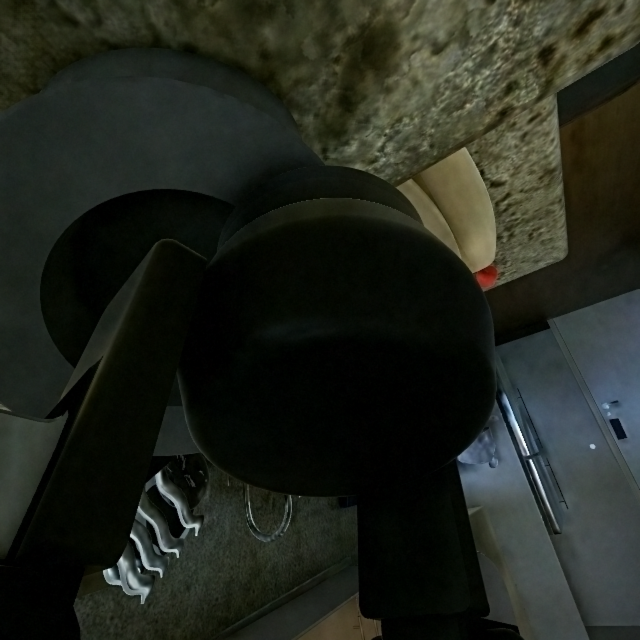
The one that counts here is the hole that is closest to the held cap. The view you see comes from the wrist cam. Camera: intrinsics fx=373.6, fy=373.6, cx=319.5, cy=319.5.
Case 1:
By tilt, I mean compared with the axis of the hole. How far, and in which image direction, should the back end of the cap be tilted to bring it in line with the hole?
14° to the right
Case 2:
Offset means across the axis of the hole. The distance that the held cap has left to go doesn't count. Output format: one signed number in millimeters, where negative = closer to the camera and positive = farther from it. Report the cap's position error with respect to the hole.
-4.7
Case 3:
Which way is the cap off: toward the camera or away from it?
Toward the camera, 4.7 mm.
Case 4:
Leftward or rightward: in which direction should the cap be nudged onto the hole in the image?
Leftward
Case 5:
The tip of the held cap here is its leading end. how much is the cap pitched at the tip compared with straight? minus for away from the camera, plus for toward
+10°
